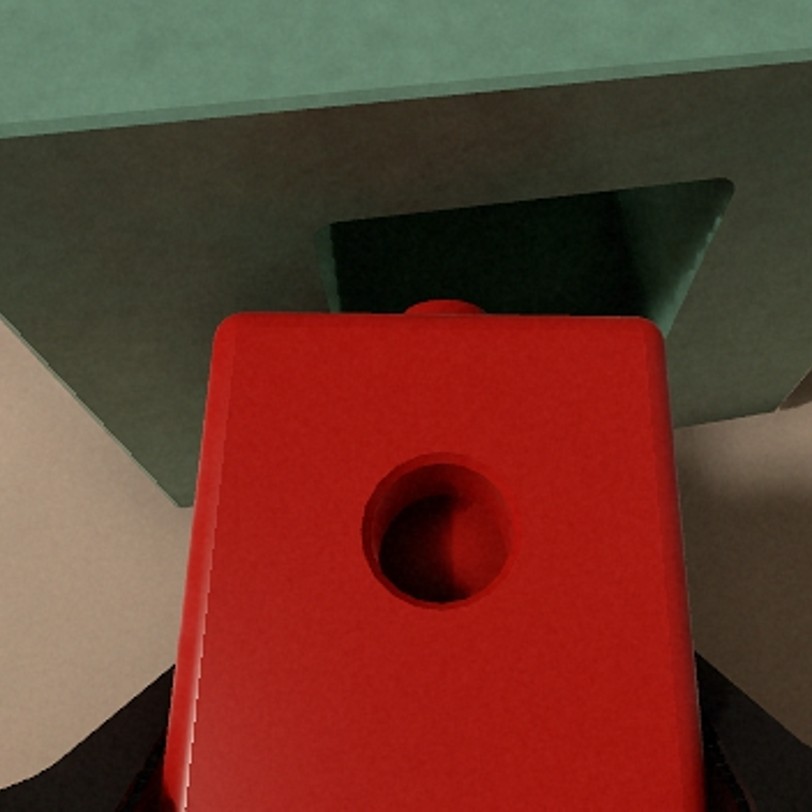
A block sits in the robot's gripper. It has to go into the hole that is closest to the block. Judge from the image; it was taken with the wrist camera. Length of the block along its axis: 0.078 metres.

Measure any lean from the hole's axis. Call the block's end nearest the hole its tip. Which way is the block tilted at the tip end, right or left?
Right

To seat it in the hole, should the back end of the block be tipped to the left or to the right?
right

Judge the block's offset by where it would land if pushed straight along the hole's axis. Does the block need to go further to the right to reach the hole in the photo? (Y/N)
Y

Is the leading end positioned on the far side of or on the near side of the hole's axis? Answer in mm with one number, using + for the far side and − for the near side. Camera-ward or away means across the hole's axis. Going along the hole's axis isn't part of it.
-3.5

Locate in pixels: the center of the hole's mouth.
(518,305)

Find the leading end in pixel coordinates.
(446,311)

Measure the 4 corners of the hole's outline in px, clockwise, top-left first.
(308,225), (742,175), (656,357), (352,401)

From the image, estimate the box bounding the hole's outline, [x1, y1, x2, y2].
[308, 175, 742, 401]

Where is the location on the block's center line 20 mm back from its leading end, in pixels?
(444,512)

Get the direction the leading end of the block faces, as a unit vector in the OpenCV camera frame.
[-0.03, -0.92, 0.40]

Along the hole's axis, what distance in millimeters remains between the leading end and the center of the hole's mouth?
1.1 mm

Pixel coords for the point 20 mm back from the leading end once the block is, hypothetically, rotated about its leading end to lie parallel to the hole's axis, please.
(480,508)

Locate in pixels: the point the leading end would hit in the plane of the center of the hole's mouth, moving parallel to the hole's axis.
(444,302)

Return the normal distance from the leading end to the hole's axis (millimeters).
8.0 mm
